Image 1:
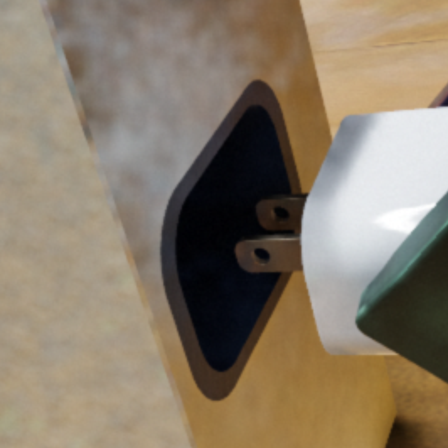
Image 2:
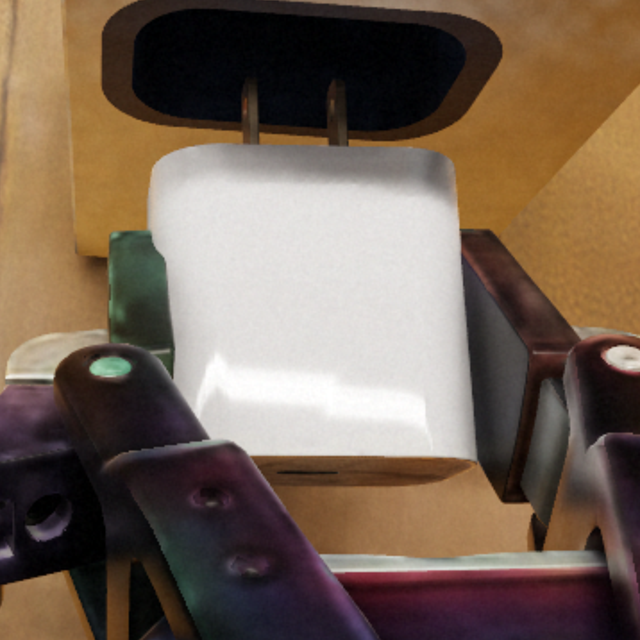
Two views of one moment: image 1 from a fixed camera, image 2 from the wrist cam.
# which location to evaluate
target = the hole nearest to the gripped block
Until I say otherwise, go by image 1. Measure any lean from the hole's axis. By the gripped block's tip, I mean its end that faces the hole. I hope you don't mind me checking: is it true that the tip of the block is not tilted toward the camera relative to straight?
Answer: No
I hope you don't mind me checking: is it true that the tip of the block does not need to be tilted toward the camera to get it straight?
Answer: Yes
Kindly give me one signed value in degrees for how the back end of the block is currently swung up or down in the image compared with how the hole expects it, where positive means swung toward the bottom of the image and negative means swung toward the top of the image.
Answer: -2°
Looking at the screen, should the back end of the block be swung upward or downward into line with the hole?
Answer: downward
